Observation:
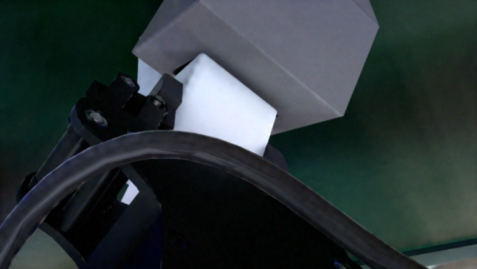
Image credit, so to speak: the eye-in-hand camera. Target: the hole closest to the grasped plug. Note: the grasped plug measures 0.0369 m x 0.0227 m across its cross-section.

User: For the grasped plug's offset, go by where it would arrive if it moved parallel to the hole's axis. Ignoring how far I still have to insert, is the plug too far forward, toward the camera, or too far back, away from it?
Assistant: It's too far forward.
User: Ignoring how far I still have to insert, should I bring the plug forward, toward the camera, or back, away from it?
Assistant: I should bring it back.
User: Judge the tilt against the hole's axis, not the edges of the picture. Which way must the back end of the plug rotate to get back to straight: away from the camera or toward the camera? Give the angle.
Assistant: Away from the camera, 16°
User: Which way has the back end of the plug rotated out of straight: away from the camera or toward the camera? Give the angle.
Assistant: Toward the camera, 16°
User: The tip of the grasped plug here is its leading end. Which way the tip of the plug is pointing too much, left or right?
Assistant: It points too much to the left.
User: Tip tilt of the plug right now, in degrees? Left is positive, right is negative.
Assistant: +4°
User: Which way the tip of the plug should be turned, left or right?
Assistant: It should be turned to the right.
